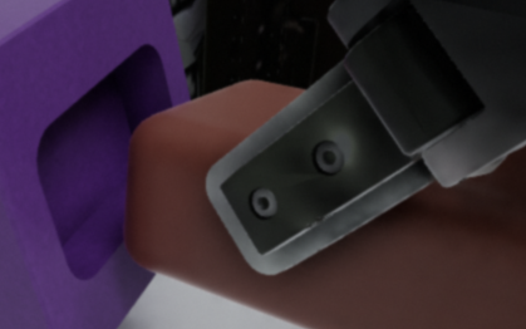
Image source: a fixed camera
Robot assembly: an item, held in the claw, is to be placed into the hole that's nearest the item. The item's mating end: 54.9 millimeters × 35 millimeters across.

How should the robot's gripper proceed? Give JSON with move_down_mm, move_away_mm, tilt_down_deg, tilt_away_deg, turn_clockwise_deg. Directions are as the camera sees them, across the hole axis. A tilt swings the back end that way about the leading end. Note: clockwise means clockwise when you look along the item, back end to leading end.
{"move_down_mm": -1.0, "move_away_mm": -14.4, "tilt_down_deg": -13, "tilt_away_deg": 2, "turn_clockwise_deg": -14}

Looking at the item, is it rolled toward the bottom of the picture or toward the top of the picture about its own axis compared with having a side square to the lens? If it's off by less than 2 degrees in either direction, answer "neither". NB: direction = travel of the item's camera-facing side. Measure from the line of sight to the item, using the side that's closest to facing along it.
down

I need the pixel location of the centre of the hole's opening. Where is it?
[119, 155]

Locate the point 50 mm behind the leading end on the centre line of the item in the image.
[391, 221]

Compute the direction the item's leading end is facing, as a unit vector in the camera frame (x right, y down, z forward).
[-0.82, -0.26, 0.52]

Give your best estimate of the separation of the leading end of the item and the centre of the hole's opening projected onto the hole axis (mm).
8 mm

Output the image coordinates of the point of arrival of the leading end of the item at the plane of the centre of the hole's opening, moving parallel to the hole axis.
[151, 160]
